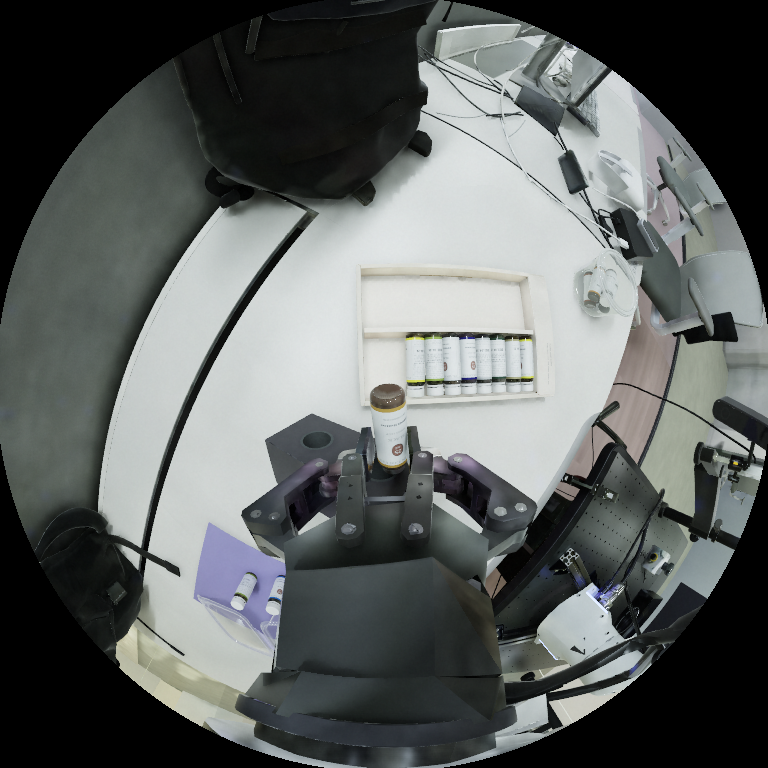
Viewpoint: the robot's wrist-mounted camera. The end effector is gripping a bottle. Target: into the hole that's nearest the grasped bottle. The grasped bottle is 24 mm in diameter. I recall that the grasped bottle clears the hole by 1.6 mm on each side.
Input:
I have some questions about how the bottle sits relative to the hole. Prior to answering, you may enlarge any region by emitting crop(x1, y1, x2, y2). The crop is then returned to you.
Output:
crop(320, 370, 460, 510)
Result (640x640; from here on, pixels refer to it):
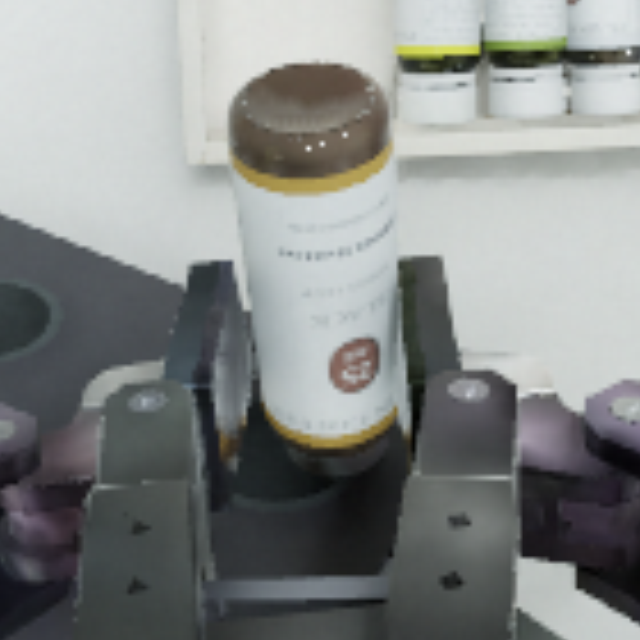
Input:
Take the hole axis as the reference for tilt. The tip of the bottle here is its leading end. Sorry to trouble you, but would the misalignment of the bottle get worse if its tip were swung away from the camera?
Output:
Yes
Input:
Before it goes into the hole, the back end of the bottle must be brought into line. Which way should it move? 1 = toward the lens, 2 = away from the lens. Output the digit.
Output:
2
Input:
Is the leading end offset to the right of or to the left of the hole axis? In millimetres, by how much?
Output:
right, 10.8 mm
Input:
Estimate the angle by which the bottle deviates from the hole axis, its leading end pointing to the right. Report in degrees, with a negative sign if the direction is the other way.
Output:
5
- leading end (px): (336, 438)
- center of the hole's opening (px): (275, 449)
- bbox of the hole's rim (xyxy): [198, 402, 351, 501]
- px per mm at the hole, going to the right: 5.6
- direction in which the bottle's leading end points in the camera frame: [0.08, 0.85, 0.51]
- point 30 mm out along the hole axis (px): (276, 311)
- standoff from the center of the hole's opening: 2.2 mm
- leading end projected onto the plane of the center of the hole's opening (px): (336, 447)
